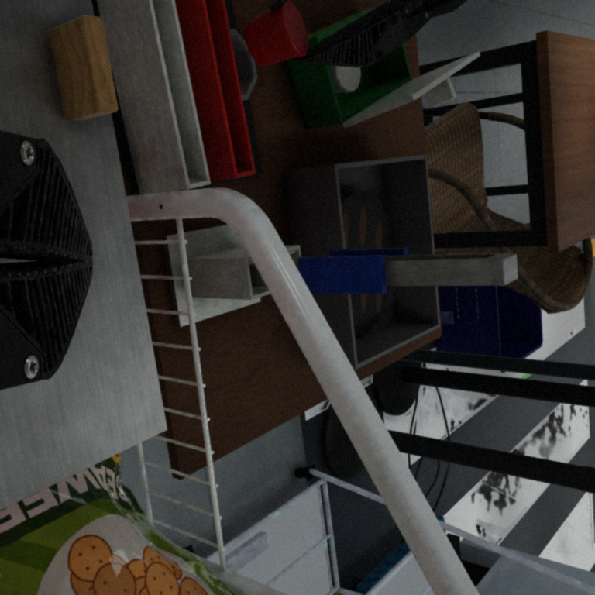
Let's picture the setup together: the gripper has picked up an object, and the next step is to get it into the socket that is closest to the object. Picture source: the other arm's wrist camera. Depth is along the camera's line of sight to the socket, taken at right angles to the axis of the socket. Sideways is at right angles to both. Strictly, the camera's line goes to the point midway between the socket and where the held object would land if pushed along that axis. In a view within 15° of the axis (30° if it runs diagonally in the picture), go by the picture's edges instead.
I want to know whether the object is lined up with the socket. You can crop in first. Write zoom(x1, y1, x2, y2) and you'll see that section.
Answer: zoom(160, 0, 370, 210)
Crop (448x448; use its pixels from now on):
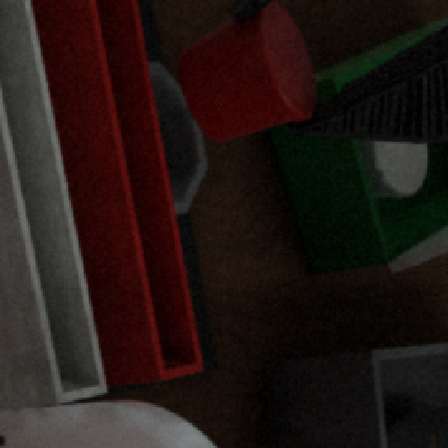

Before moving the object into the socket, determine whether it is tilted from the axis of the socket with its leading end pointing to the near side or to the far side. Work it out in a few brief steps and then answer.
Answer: If it were straight, the object would be seen about 49° from end-on
It's seen about 66° from end-on
Its tail end leans 66 - 49 = 17° to the far side, so its leading end points to the near side
Final answer: Near side

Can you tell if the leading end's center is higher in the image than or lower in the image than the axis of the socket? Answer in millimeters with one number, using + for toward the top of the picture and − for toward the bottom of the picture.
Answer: 9.5

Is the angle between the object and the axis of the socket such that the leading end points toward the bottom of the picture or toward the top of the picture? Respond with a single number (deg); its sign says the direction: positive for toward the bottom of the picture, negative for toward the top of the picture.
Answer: 6

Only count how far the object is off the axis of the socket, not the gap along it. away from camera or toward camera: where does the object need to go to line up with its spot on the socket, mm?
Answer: away from camera, 9.4 mm

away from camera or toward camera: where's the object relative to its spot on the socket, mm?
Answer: toward camera, 9.4 mm
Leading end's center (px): [203, 95]
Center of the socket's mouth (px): [153, 139]
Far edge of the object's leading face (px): [222, 92]
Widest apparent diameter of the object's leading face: 100 px
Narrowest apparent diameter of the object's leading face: 38 px
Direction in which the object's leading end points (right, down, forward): [-0.87, 0.20, 0.45]
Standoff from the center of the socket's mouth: 37.7 mm
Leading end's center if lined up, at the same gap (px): [228, 118]
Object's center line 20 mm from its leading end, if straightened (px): [246, 82]
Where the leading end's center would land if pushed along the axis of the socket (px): [128, 117]
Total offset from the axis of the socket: 13.3 mm
